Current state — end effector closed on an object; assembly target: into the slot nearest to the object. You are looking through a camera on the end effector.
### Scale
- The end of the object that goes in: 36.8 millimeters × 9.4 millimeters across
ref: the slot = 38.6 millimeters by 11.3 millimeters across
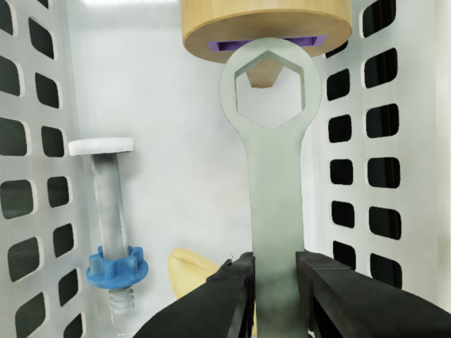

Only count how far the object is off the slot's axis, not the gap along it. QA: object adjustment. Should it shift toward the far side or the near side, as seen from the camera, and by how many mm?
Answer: Far side, 12.6 mm
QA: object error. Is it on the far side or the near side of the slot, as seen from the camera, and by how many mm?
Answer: Near side, 12.6 mm
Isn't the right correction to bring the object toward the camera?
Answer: No
